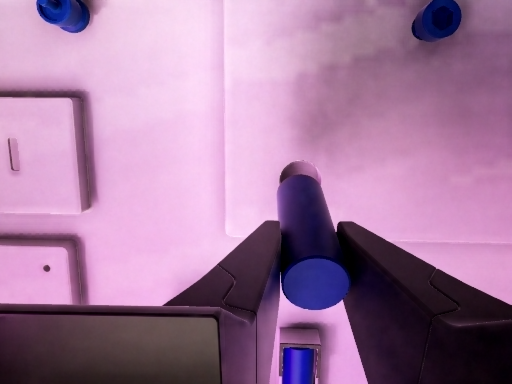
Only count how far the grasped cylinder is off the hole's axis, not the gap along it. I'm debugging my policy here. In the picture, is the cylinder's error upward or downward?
Downward

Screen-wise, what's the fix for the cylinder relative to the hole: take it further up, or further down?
Take it further up on the screen.

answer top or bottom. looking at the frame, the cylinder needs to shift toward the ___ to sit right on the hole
top

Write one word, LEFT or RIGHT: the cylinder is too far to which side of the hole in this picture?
LEFT

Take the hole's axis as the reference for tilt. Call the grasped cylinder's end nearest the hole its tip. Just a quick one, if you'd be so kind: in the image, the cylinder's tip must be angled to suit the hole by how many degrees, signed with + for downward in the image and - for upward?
+14°
